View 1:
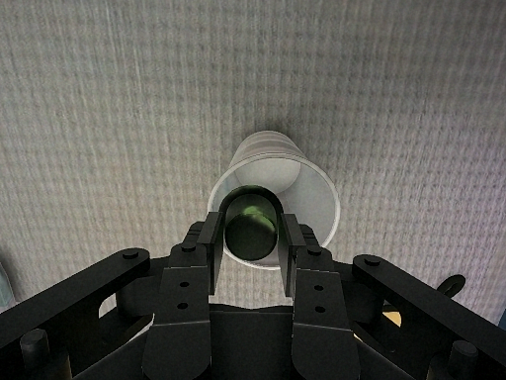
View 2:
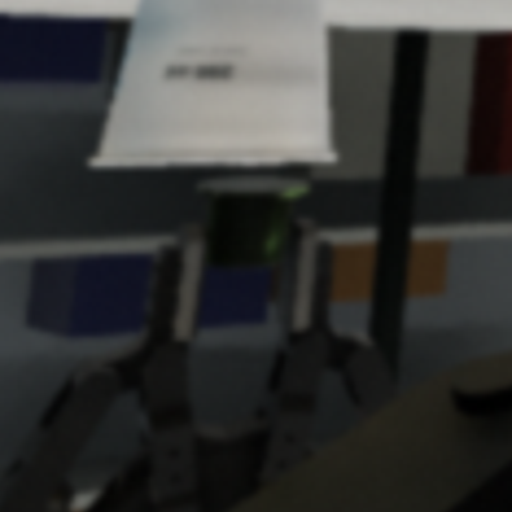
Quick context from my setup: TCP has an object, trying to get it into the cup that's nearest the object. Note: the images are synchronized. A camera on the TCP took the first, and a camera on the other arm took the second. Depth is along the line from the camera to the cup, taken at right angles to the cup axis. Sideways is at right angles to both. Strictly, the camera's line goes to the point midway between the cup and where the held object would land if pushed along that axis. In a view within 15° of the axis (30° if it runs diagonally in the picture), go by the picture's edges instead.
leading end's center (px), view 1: (251, 216)
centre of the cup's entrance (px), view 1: (273, 216)
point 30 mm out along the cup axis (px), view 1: (277, 248)
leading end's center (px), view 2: (253, 184)
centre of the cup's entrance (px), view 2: (217, 161)
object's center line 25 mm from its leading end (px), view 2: (244, 253)
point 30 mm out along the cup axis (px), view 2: (207, 247)
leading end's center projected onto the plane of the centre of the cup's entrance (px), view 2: (256, 161)
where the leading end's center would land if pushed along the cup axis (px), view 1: (250, 208)
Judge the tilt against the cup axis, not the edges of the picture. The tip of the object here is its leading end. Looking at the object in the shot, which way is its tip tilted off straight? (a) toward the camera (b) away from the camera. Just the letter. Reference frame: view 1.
b
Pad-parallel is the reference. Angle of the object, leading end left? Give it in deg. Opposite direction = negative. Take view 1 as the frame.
0.4
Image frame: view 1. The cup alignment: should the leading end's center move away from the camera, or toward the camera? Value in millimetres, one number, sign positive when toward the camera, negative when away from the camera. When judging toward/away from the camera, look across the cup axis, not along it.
-6.1
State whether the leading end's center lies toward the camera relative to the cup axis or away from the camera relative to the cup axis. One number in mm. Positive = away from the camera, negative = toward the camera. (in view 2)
6.6
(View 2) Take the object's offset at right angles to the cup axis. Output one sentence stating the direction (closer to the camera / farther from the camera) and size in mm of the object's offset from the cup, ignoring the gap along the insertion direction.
The object is 6.6 mm farther from the camera.
